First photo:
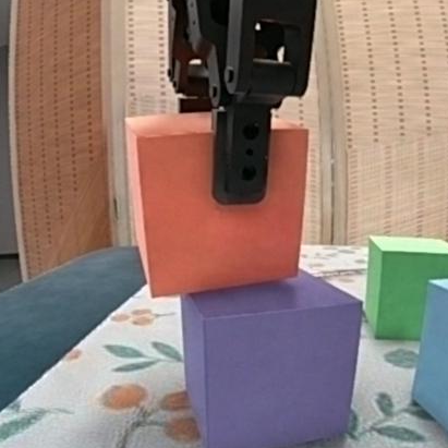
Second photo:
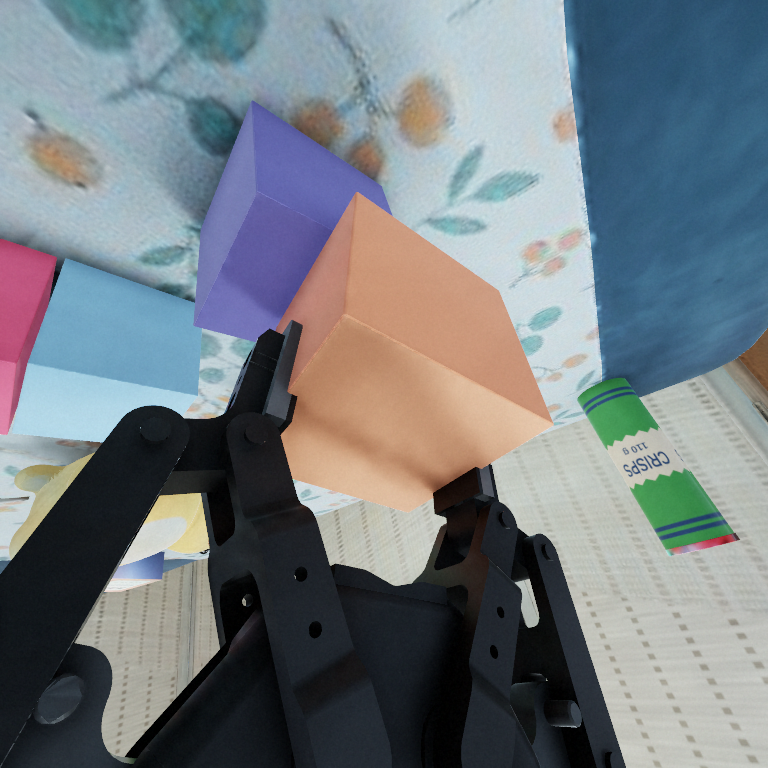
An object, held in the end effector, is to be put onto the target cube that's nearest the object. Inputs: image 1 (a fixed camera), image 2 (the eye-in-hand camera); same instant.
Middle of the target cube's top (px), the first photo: (261, 286)
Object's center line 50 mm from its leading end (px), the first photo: (206, 161)
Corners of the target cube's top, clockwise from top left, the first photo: (178, 276), (299, 266), (364, 300), (201, 318)
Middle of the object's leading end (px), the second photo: (383, 309)
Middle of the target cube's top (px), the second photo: (304, 299)
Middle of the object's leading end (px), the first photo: (209, 254)
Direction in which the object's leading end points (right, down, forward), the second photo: [-0.01, -0.73, 0.69]
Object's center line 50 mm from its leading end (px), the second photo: (385, 395)
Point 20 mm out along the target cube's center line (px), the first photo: (261, 245)
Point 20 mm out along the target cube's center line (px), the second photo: (308, 334)
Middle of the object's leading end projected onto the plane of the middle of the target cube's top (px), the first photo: (209, 277)
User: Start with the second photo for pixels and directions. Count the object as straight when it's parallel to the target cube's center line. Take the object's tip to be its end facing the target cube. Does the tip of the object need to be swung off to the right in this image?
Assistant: No.
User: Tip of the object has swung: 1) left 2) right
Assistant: 2
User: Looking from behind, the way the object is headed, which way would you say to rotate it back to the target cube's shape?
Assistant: Clockwise.
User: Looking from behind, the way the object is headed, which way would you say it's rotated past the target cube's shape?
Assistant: Counterclockwise.
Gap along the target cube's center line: 12.5 mm
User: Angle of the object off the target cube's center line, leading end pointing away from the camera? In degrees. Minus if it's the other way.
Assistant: 12.2
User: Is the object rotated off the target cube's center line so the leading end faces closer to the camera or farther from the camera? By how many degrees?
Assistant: Farther, 12.2°
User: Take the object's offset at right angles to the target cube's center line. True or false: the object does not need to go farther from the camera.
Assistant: True
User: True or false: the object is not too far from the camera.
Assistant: False
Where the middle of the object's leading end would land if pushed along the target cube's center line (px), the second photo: (377, 289)
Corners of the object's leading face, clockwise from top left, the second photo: (356, 190), (499, 290), (400, 385), (276, 327)
